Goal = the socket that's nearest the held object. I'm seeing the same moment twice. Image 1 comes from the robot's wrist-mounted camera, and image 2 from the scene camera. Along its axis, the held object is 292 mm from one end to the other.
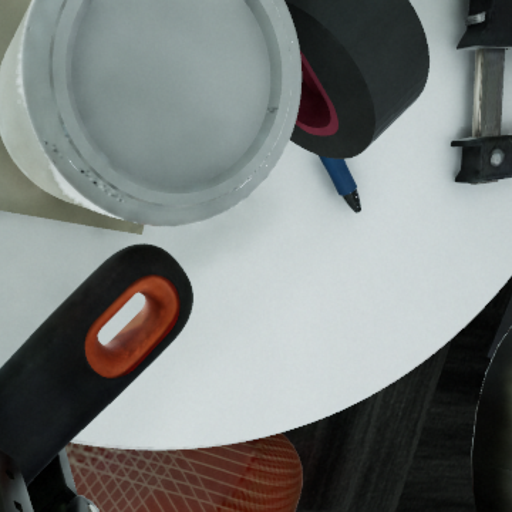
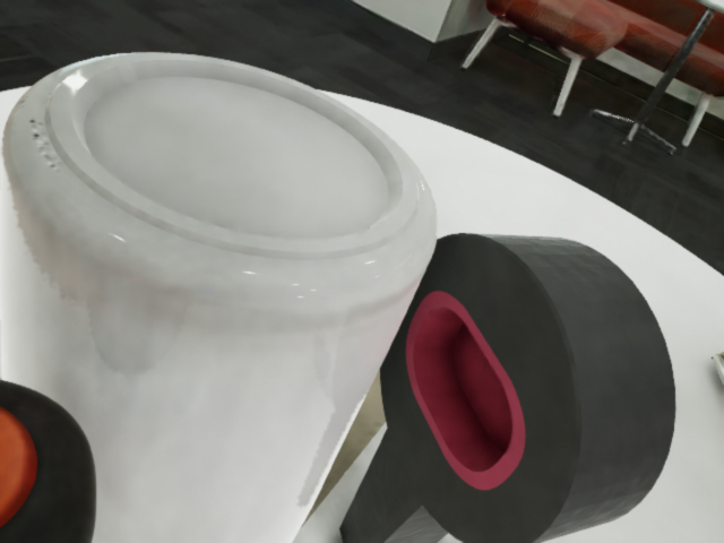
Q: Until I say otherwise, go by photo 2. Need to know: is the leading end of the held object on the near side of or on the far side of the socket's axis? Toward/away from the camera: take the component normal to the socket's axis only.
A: Near side
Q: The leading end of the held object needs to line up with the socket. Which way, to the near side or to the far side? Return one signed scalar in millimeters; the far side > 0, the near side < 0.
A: 15.2
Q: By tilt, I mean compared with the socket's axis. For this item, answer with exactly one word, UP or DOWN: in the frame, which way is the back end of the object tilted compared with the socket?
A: UP
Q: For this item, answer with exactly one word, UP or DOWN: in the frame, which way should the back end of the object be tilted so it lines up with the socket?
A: DOWN
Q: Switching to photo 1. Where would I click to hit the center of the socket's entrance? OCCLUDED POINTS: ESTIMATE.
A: [292, 85]
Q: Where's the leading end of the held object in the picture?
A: [177, 263]
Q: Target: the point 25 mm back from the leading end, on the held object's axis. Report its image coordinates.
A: [125, 310]
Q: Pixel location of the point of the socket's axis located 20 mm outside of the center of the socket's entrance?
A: [255, 120]
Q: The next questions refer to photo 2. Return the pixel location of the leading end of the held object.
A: [95, 498]
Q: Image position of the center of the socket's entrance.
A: [455, 386]
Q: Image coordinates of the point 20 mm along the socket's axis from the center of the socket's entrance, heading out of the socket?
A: [383, 394]
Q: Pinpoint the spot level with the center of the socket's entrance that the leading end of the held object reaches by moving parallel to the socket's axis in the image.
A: [507, 430]
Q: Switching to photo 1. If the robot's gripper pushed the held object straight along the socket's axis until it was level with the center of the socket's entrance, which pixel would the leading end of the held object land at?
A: [327, 121]
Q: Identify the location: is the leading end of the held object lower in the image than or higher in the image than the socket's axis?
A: Lower
